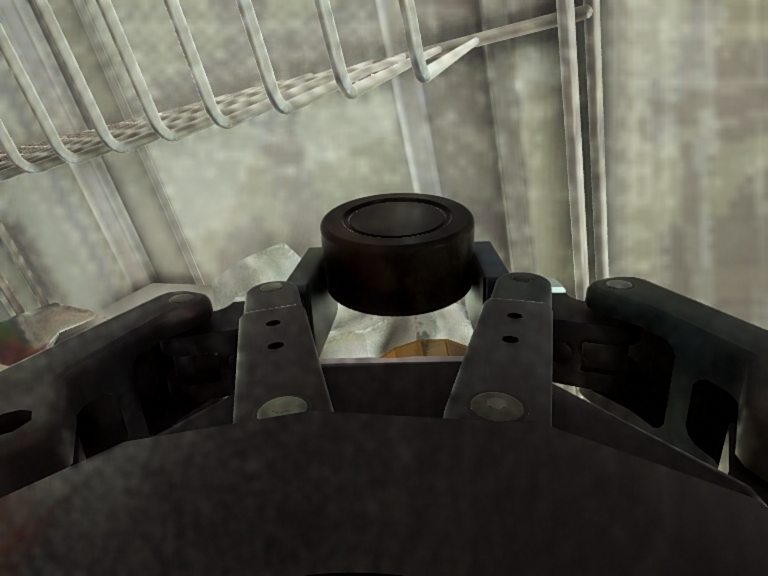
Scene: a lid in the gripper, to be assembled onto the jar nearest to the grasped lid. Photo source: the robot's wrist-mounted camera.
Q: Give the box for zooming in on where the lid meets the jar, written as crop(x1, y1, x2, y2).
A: crop(300, 200, 570, 470)
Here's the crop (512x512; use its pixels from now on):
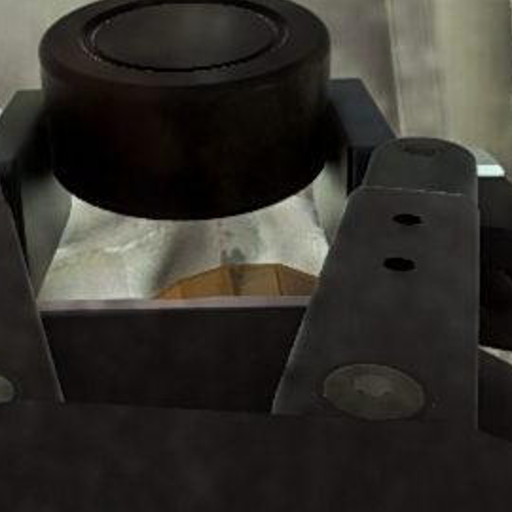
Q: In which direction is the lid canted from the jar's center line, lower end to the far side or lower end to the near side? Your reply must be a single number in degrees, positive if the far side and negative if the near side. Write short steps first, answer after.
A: Lower end at (188, 147)
10 mm back along its center line: (186, 89)
If it were straight, that would be at (175, 89)
The difference has a component of 1.6 px to the near side
At about 2.28 px/mm, that's 1.6 / 2.28 = 0.7 mm
Its tail end leans asin(0.7 / 10) = 4° that way, so its lower end points to the far side
=> 4
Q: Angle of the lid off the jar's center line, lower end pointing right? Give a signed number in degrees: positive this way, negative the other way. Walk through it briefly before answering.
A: Lower end at (188, 147)
10 mm back along its center line: (186, 89)
If it were straight, that would be at (175, 89)
The difference has a component of 11.2 px right
At about 6.52 px/mm, that's 11.2 / 6.52 = 1.7 mm
Its tail end leans asin(1.7 / 10) = 10° that way, so its lower end points left
=> -10
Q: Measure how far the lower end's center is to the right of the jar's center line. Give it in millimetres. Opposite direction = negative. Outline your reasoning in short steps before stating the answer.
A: Lower end at (188, 147), jar at (229, 323)
Gap along the axis ≈ 34.3 mm
Pushed straight on, it lands at (229, 323)
Its miss has a component of 0.3 px left
Scale that way ≈ 5.77 px/mm
Offset = 0.3 / 5.77 = 0.1 mm
=> -0.1
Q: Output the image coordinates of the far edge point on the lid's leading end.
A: (176, 90)
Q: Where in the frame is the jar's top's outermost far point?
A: (216, 266)
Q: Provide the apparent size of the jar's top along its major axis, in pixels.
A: 221 px
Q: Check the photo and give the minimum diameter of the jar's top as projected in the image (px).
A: 128 px
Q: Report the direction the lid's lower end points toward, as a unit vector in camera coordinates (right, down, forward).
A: [0.04, 0.88, 0.48]
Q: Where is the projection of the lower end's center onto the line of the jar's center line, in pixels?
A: (188, 147)
